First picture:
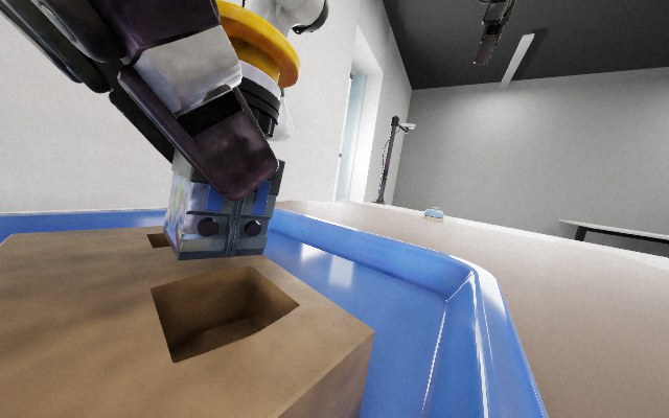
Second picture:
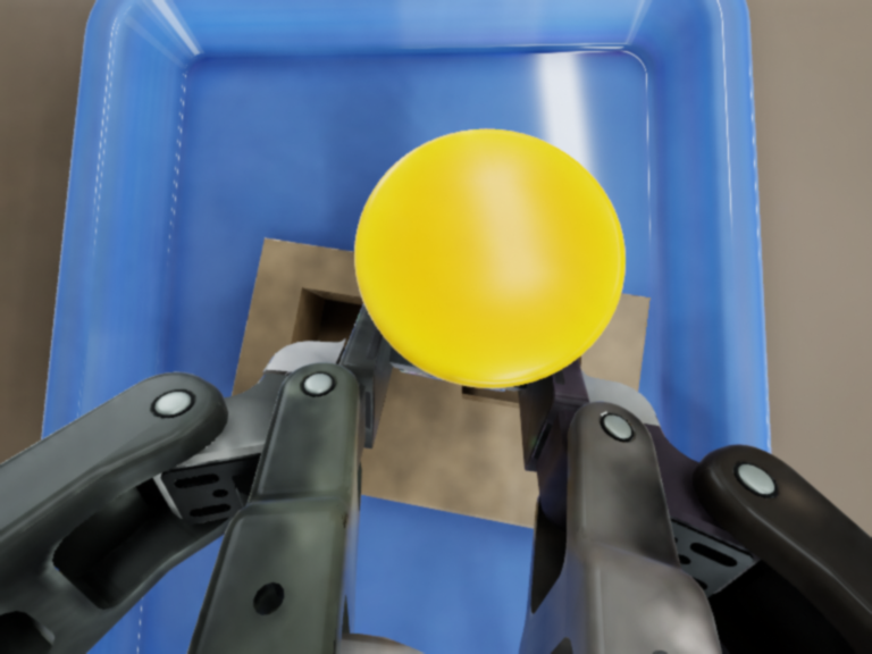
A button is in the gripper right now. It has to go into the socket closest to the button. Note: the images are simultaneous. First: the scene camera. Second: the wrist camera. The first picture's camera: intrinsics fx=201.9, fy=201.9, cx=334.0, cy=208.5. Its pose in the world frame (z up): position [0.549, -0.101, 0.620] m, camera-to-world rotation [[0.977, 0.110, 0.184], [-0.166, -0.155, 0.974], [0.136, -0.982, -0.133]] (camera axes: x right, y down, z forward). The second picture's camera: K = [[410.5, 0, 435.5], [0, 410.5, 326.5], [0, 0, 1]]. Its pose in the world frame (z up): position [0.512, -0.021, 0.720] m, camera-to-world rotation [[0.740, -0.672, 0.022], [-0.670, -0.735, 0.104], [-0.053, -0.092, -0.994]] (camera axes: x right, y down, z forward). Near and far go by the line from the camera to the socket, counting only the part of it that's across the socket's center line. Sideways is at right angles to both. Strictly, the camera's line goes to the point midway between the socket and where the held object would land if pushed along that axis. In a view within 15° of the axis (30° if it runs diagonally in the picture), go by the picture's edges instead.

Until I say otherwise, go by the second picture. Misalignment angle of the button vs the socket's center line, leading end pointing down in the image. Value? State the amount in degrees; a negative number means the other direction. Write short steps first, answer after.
Leading end at (458, 339)
50 mm back along its center line: (473, 298)
If it were straight, that would be at (459, 323)
The difference has a component of 25.0 px up in the image
At about 4.96 px/mm, that's 25.0 / 4.96 = 5.0 mm
Its tail end leans asin(5.0 / 50) = 6° that way, so its leading end points down in the image
Final answer: +6

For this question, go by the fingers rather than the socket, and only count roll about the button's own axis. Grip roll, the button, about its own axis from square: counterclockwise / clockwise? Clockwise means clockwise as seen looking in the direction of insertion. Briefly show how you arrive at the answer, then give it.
Across its leading end, its midline runs from (405, 328) to (512, 349)
Square in the fingers, that would run from (405, 332) to (512, 346)
So it's rolled about 3° clockwise
Final answer: Clockwise

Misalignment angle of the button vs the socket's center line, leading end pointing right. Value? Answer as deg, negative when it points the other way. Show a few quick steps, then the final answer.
Leading end at (458, 339)
50 mm back along its center line: (473, 298)
If it were straight, that would be at (459, 323)
The difference has a component of 13.7 px right
At about 5.02 px/mm, that's 13.7 / 5.02 = 2.7 mm
Its tail end leans asin(2.7 / 50) = 3° that way, so its leading end points left
Final answer: -3

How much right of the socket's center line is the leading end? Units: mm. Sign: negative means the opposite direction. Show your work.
Leading end at (458, 339), socket at (521, 358)
Gap along the axis ≈ 11.3 mm
Pushed straight in, it lands at (458, 341)
Its miss has a component of 62.2 px left
Scale that way ≈ 2.91 px/mm
Offset = 62.2 / 2.91 = 21.4 mm
Final answer: -21.4

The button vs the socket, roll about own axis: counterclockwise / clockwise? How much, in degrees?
Clockwise, 1°

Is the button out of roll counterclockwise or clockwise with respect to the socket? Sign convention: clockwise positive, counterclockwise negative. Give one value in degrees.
+1

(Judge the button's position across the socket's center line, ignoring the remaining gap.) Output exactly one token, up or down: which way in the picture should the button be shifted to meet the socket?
down

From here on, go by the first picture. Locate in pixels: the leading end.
(213, 243)

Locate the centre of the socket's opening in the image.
(226, 297)

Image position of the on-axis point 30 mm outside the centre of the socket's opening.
(232, 208)

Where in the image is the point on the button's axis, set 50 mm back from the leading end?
(237, 119)

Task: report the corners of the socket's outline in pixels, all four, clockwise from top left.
(148, 285), (248, 263), (305, 308), (175, 372)

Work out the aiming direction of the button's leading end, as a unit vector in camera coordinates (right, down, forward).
[-0.23, 0.97, 0.08]

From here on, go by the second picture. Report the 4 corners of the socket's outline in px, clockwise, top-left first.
(471, 300), (587, 319), (573, 418), (455, 397)

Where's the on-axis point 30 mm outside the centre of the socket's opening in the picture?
(538, 356)

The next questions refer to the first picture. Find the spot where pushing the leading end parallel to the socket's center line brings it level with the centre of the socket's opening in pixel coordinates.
(211, 269)

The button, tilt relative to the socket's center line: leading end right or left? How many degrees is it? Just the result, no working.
Left, 7°

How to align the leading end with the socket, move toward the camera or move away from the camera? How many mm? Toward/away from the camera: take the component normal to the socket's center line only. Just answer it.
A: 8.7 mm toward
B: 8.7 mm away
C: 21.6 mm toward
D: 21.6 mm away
C
